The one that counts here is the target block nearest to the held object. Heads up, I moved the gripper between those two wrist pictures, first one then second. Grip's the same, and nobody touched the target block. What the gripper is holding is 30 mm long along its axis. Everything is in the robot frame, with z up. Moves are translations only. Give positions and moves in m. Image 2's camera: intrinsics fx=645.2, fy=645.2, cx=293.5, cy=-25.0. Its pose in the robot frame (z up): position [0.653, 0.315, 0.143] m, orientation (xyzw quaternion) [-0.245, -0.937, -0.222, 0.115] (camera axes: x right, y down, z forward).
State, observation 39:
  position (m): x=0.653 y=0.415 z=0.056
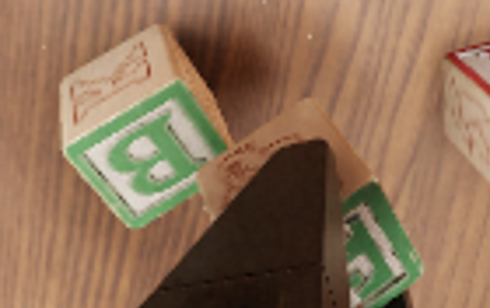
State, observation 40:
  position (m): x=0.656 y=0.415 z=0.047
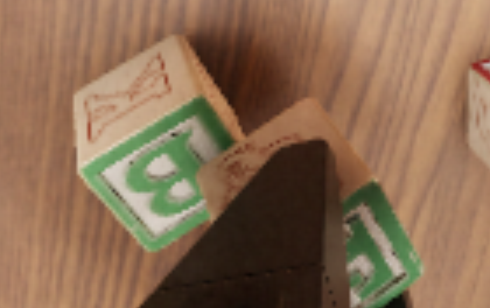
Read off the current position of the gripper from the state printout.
x=0.656 y=0.415 z=0.047

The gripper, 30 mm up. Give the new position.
x=0.656 y=0.415 z=0.077

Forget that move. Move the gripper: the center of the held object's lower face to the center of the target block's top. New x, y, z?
x=0.675 y=0.402 z=0.045

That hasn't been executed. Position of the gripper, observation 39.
x=0.653 y=0.415 z=0.056
